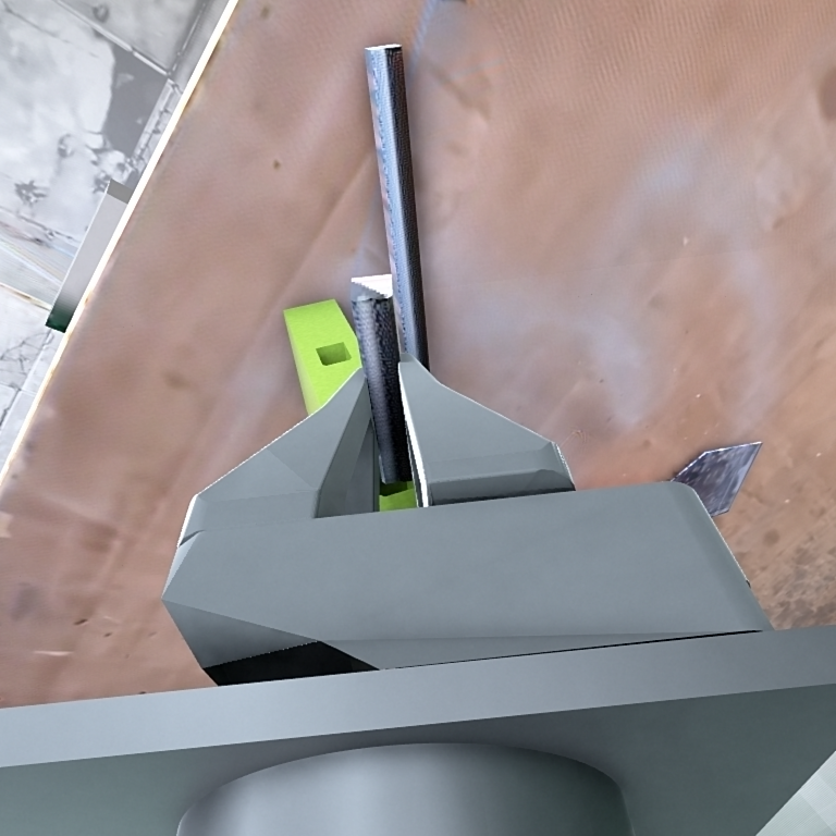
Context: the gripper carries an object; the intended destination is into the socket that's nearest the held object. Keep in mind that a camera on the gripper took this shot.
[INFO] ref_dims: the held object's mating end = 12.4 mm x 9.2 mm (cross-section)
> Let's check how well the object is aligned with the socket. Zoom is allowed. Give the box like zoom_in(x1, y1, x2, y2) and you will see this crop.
zoom_in(320, 330, 520, 530)
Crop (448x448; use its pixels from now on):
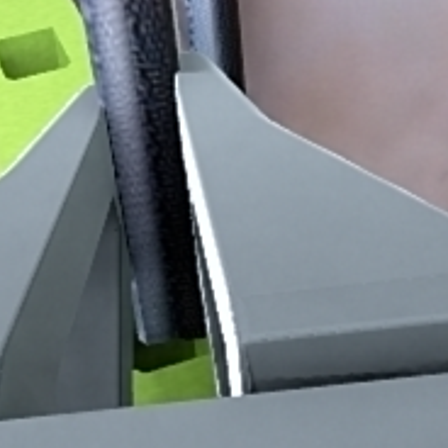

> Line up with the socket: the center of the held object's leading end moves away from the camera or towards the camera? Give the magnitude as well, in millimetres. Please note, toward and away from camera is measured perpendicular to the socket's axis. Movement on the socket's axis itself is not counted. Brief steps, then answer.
Leading end at (174, 309), socket at (162, 326)
Gap along the axis ≈ 1.2 mm
Pushed straight in, it lands at (175, 316)
Its miss has a component of 8.0 px away from the camera
Scale that way ≈ 5.27 px/mm
Offset = 8.0 / 5.27 = 1.5 mm
Final answer: 1.5 mm towards

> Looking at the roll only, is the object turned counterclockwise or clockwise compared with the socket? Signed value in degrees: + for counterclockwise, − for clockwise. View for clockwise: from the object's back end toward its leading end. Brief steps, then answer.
Across its leading end, its midline runs from (138, 313) to (210, 305)
Matched to the socket, that would run from (140, 320) to (208, 299)
So it's rolled about 16° clockwise
Final answer: -16

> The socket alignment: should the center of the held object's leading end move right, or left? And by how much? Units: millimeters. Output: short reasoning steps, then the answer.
Leading end at (174, 309), socket at (162, 326)
Gap along the axis ≈ 1.2 mm
Pushed straight in, it lands at (175, 316)
Its miss has a component of 14.2 px right
Scale that way ≈ 7.83 px/mm
Offset = 14.2 / 7.83 = 1.8 mm
Final answer: 1.8 mm left

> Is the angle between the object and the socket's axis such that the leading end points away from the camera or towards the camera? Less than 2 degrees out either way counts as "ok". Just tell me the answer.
ok

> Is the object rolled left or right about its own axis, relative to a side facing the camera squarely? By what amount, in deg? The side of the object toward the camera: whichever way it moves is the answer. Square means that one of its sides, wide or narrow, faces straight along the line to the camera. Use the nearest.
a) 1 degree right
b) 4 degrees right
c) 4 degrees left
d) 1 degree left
c

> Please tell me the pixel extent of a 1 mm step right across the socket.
7.9

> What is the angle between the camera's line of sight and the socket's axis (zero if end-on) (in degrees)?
48

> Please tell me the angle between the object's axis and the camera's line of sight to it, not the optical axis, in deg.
47

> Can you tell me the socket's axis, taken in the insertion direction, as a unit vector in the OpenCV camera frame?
[0.08, 0.79, 0.60]

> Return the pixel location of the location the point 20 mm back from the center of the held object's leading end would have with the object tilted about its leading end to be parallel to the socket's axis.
(158, 184)

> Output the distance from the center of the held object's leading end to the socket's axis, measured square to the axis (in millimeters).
2.4

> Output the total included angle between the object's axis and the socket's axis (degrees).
2
